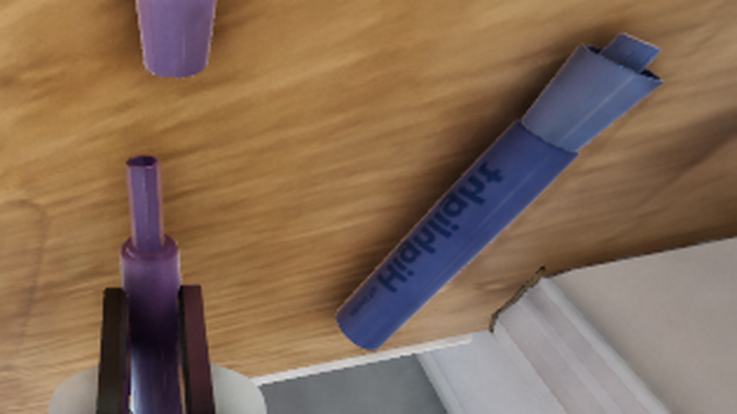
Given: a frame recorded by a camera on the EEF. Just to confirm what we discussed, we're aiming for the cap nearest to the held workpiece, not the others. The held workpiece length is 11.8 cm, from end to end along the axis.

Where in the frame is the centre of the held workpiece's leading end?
(142, 161)

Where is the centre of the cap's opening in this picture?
(176, 63)

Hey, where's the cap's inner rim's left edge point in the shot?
(147, 64)

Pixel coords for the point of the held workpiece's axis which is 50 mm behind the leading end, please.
(153, 312)

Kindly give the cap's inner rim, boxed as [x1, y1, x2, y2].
[147, 50, 204, 77]

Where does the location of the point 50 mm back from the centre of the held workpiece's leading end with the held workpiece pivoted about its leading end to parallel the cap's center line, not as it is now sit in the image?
(149, 284)

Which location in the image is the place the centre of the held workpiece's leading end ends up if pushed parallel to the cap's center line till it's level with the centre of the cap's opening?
(138, 76)

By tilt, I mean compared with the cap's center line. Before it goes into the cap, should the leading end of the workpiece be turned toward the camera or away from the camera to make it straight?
toward

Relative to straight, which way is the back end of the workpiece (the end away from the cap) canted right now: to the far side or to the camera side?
Camera side

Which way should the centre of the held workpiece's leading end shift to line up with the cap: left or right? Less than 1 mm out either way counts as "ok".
Right

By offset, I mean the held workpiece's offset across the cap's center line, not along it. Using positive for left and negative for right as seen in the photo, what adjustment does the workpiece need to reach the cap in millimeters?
-9 mm

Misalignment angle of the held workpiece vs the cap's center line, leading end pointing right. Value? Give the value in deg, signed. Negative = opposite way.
-1

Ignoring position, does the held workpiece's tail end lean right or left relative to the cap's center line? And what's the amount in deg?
Right, 1 degree

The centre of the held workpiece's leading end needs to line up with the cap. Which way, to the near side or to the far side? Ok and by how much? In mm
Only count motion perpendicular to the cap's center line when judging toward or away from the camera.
Far side, 6 mm

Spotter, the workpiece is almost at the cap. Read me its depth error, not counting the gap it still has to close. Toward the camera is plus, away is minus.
+6 mm

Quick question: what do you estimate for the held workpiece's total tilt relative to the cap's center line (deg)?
13 degrees

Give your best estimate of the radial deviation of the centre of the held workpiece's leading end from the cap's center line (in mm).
10 mm
